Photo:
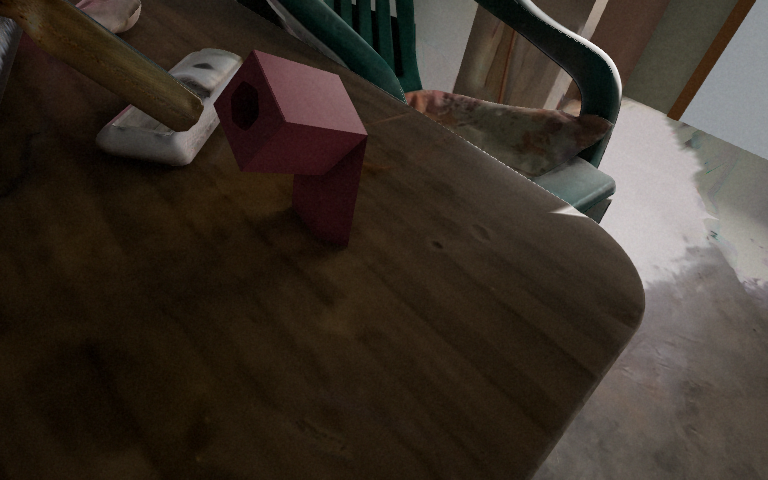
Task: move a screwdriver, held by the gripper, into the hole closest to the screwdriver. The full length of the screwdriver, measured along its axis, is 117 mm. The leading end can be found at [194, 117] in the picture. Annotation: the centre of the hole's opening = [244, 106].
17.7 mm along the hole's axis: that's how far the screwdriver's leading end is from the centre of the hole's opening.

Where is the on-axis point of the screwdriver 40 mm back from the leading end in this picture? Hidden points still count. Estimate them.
[42, 16]

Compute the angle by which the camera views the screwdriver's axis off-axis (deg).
70 degrees

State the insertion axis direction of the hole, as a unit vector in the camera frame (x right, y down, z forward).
[0.60, -0.08, 0.79]

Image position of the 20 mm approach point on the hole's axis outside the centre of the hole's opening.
[185, 95]

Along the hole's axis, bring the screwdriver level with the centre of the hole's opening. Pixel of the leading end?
[245, 125]

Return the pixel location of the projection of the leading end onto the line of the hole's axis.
[193, 96]

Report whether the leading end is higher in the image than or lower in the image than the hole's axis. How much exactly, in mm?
lower, 6 mm

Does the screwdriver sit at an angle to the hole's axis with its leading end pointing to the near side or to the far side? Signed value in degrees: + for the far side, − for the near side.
-9

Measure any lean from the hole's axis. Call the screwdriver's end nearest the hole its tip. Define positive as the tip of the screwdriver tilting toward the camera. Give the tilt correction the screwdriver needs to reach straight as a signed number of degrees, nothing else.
-9

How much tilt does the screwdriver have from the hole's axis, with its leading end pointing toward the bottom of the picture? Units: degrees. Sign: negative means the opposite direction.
26

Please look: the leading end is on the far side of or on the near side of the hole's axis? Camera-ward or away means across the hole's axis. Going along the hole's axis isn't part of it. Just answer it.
near side

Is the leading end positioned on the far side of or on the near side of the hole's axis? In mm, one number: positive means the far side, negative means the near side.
-2
